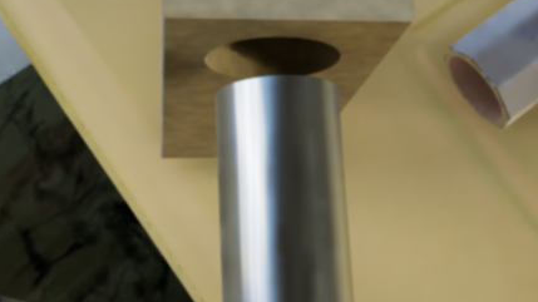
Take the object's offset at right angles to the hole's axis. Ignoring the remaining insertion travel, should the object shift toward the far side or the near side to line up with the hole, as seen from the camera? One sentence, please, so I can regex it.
It should shift toward the far side.

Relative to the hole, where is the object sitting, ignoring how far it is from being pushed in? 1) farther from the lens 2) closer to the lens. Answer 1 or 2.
2
